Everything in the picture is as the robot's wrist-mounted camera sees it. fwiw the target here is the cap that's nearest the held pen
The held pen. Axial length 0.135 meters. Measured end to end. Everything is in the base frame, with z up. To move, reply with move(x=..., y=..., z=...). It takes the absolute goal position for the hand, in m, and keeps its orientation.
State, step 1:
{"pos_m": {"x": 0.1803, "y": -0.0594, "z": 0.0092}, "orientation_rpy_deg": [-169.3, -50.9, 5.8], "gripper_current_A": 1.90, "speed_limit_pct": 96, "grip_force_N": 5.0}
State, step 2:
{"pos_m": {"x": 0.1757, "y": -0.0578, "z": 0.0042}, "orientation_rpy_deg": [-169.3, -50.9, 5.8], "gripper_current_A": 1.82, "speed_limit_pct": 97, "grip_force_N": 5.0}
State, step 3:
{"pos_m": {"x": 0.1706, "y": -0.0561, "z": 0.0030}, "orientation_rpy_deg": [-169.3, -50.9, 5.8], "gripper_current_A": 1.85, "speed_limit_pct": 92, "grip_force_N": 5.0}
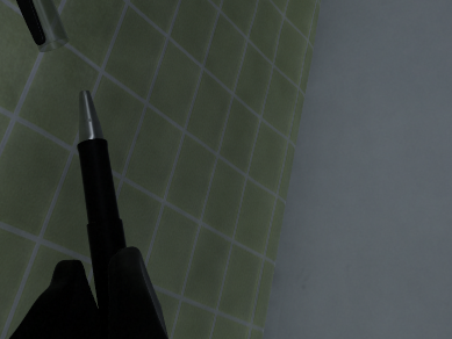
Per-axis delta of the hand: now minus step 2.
{"x": -0.0051, "y": 0.0017, "z": -0.0012}
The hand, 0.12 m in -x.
move(x=0.0506, y=-0.0561, z=0.0030)
